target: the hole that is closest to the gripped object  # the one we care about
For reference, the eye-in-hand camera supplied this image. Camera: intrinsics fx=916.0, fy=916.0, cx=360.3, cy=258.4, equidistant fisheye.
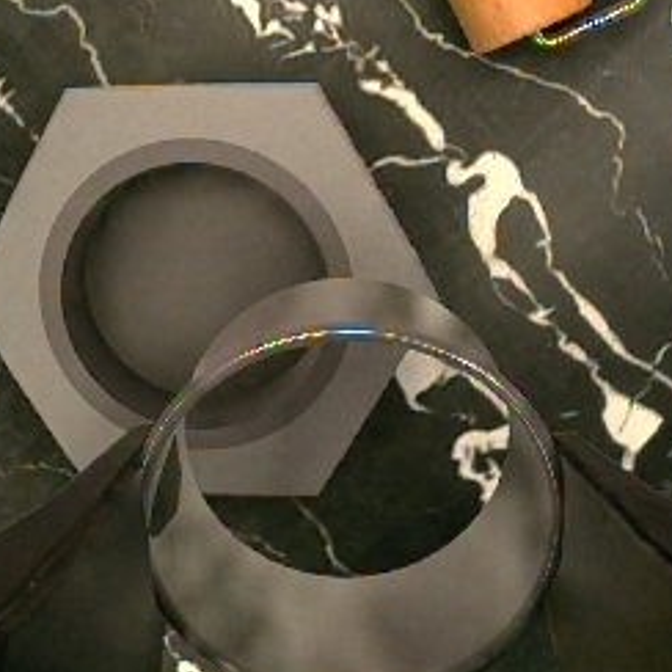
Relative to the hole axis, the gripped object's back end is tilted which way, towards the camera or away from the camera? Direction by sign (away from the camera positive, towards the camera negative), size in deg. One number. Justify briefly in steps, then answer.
If it were straight, the gripped object would be seen about 22° from end-on
It's seen about 23° from end-on
Its back end leans 23 - 22 = 1° away from the camera, so its leading end points towards the camera
So: +1
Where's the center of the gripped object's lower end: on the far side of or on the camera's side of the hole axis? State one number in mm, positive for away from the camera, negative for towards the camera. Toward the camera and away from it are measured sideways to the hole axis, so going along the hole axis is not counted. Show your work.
Leading end at (347, 439), hole at (192, 300)
Gap along the axis ≈ 43.3 mm
Pushed straight in, it lands at (343, 364)
Its miss has a component of 24.2 px away from the camera
Scale that way ≈ 4.46 px/mm
Offset = 24.2 / 4.46 = 5.4 mm
So: +5.4
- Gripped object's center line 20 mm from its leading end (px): (348, 490)
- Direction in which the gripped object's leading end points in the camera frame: [-0.03, -0.21, 0.98]
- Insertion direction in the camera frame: [-0.03, -0.19, 0.98]
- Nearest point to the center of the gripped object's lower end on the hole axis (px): (155, 359)
